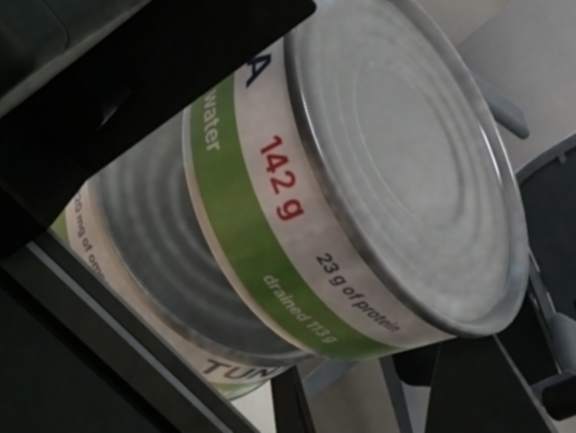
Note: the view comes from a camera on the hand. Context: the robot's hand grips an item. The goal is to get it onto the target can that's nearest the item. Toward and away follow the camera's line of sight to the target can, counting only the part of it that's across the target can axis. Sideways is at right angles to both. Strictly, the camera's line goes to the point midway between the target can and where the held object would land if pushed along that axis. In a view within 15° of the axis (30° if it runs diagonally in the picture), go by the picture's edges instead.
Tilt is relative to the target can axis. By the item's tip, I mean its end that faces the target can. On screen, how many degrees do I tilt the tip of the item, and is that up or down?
11°, down
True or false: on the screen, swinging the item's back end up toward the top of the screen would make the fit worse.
False
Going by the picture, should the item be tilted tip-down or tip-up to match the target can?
tip-down
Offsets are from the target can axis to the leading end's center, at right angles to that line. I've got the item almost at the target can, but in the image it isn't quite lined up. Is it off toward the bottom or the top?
bottom
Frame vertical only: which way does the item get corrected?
Toward the top
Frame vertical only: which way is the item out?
Toward the bottom
